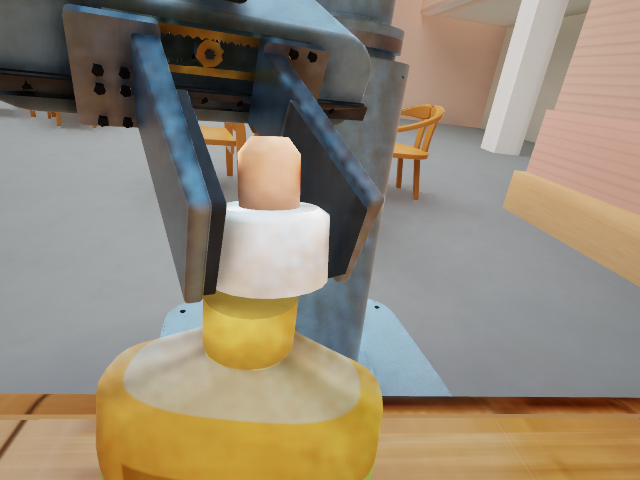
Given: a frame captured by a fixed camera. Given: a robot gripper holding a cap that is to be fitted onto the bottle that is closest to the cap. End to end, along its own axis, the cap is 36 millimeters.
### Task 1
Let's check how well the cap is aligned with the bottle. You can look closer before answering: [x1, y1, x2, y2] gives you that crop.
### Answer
[140, 60, 440, 360]
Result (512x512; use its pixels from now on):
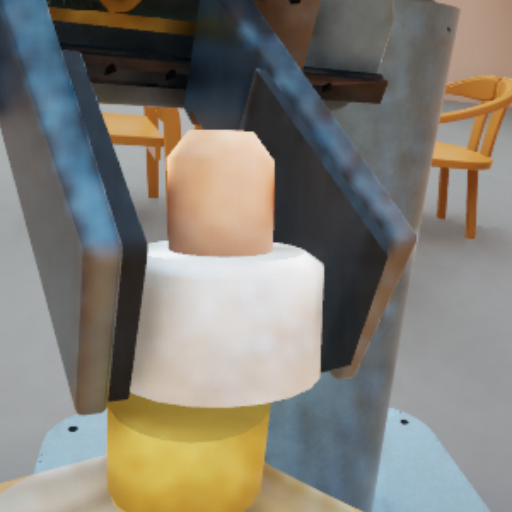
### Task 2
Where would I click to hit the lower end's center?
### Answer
[220, 370]
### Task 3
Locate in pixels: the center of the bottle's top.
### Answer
[191, 395]
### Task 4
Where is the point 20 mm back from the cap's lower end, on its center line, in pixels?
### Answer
[221, 243]
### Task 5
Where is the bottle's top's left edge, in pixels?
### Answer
[106, 391]
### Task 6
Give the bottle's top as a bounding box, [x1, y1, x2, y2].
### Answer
[106, 357, 271, 443]
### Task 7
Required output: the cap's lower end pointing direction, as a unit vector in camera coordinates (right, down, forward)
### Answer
[-0.03, 0.97, 0.22]
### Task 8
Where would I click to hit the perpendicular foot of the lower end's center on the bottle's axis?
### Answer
[192, 374]
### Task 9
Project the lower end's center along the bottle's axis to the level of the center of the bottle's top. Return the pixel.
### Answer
[219, 391]
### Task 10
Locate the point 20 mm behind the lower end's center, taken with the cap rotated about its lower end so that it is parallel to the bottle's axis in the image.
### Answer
[230, 249]
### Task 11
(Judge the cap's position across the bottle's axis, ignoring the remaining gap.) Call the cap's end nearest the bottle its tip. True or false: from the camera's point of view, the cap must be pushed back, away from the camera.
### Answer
False
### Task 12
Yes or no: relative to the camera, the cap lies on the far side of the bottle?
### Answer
Yes
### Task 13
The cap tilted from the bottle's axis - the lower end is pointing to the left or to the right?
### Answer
Right
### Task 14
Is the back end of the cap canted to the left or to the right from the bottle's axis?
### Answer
Left
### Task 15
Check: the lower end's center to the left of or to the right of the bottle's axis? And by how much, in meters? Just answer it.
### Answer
0.0043 m right
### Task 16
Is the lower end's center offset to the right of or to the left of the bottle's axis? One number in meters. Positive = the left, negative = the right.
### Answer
-0.0043
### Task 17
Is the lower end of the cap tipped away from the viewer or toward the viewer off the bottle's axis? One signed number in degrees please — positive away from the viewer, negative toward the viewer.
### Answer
-10
